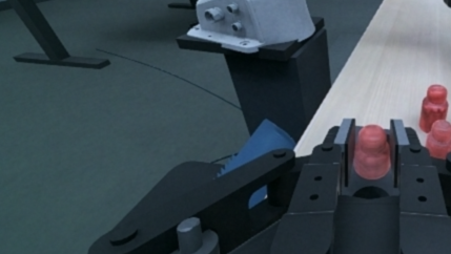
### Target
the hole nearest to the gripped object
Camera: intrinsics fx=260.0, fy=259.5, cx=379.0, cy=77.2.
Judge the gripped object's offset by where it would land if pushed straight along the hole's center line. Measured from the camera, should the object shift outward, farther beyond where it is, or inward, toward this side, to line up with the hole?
Inward

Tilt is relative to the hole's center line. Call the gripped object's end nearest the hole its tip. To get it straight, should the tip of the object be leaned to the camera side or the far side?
Lean it 3° to the camera side.
